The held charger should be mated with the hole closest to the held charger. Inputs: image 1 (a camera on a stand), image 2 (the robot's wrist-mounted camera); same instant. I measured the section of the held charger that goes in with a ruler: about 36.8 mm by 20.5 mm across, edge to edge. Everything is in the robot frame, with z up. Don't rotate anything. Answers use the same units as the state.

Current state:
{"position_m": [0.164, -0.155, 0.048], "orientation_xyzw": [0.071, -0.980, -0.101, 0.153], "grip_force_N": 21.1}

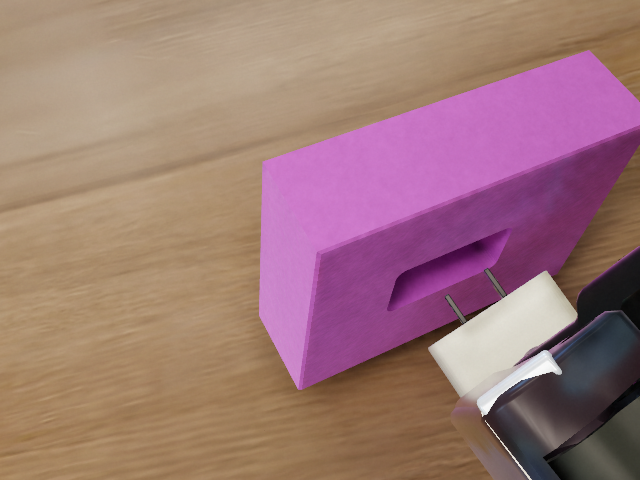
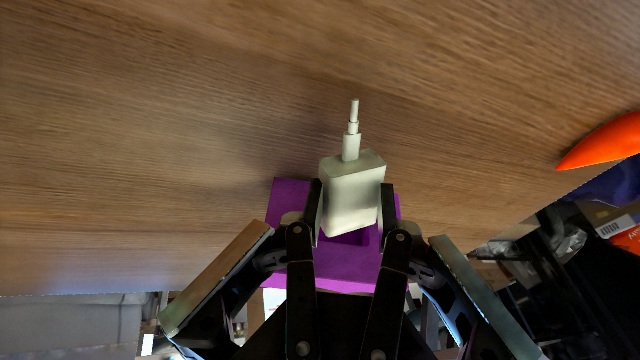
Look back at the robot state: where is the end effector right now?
[0.164, -0.155, 0.048]
